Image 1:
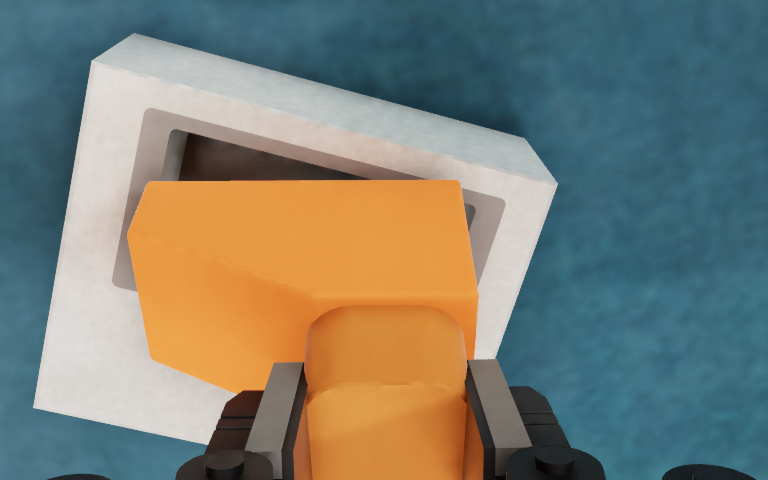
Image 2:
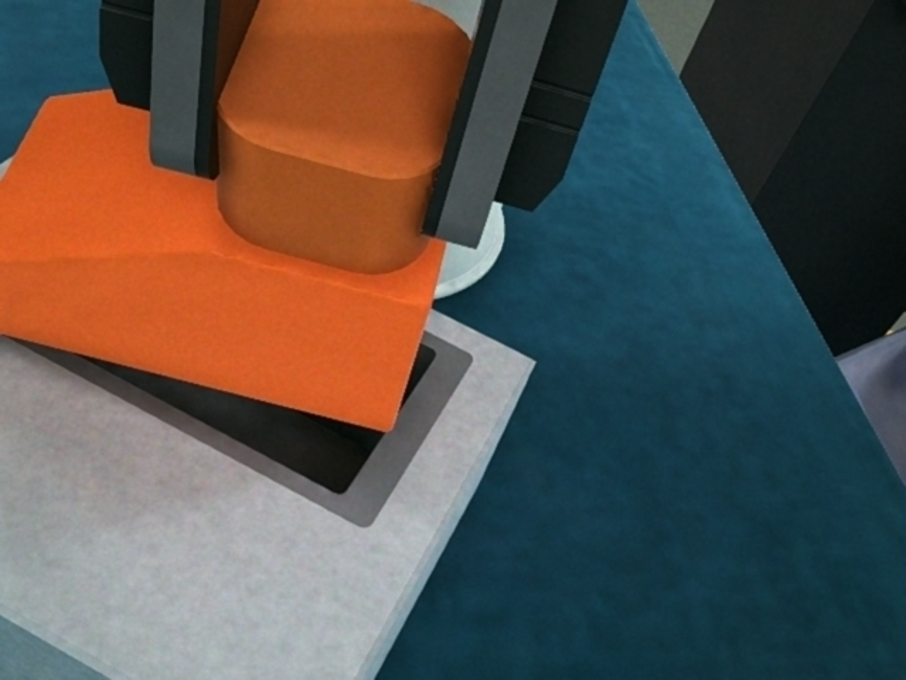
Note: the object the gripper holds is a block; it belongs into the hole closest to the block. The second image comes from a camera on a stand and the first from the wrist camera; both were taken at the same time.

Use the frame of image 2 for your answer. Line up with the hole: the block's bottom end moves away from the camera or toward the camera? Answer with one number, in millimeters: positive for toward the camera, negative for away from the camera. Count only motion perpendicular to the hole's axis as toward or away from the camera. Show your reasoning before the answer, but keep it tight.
Image 2: leading end at (222, 297), hole at (215, 325)
Image 1: leading end at (307, 245), hole at (307, 243)
Let g be the gap along the axis, d the offset away from image 2's camera, and s the offset to the right in image 2
s ≈ 0.6 mm
In image 2 it looks 4.6 mm out along the axis: 0.68 g + 0.74 d = 4.6
In image 1 it looks 0.4 mm out along the axis: 0.36 g - 0.87 d - 0.33 s = 0.4
Solving: g = 5.2 mm, d = 1.5 mm
So: +1.5
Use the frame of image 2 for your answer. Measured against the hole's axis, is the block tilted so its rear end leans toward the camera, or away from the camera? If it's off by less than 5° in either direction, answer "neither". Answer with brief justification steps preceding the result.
If it were straight, the block would be seen about 44° from end-on
It's seen about 31° from end-on
Its rear end leans 44 - 31 = 13° toward the camera, so its leading end points away from the camera
So: Toward
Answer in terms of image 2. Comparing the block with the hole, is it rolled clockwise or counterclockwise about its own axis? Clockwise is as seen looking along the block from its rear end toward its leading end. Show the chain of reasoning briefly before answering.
Across its leading end, its midline runs from (27, 246) to (413, 347)
Matched to the hole, that would run from (56, 206) to (394, 391)
So it's rolled about 16° counterclockwise
So: Counterclockwise
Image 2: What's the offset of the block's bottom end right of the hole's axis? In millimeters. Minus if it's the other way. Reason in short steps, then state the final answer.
Leading end at (222, 297), hole at (215, 325)
Gap along the axis ≈ 5.2 mm
Pushed straight in, it lands at (219, 319)
Its miss has a component of 3.5 px right
Scale that way ≈ 6.23 px/mm
Offset = 3.5 / 6.23 = 0.6 mm
So: +0.6
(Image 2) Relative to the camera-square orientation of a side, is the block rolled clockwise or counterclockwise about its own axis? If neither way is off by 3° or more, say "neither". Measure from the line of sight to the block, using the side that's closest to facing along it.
Clockwise
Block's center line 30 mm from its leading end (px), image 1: (298, 337)
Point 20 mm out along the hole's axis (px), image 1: (303, 279)
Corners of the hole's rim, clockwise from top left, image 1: (170, 127), (477, 206), (430, 347), (140, 279)
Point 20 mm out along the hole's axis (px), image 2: (225, 236)
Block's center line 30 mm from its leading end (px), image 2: (218, 182)
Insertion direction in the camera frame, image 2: [-0.24, 0.66, 0.71]
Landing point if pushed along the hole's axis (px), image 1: (308, 236)
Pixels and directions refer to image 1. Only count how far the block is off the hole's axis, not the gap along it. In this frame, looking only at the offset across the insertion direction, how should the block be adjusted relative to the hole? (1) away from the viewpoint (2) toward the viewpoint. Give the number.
1
